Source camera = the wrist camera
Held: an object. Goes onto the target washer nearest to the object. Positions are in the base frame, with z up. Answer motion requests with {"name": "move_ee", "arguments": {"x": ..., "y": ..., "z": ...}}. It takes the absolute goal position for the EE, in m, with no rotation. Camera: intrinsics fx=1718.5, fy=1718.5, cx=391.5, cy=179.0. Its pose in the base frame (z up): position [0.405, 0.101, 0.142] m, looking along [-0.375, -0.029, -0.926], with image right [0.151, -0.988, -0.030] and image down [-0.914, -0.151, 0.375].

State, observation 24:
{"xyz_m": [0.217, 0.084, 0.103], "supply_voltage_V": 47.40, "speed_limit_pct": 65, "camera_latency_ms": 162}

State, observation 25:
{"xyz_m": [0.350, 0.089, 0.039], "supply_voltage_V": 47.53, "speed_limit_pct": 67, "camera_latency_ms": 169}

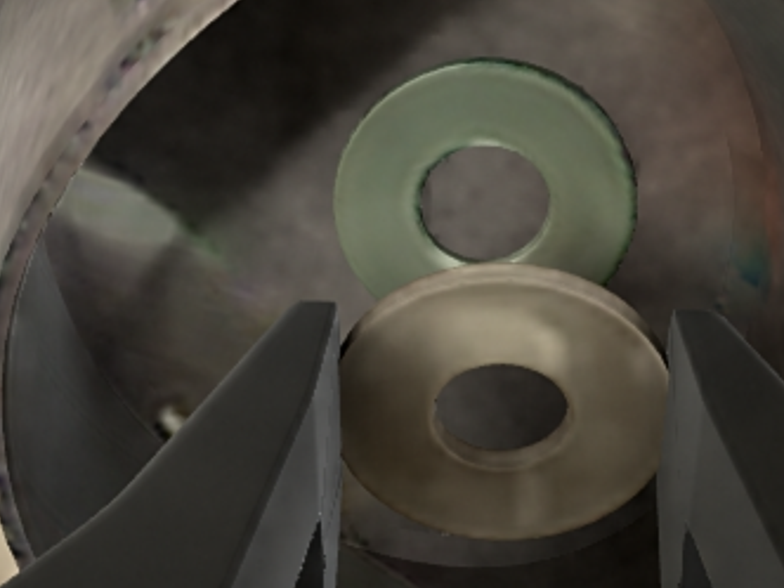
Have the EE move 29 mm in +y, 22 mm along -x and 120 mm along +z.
{"name": "move_ee", "arguments": {"x": 0.328, "y": 0.118, "z": 0.159}}
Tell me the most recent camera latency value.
169 ms
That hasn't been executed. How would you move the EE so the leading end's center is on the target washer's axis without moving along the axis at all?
{"name": "move_ee", "arguments": {"x": 0.350, "y": 0.089, "z": 0.039}}
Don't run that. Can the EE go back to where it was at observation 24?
{"name": "move_ee", "arguments": {"x": 0.217, "y": 0.084, "z": 0.103}}
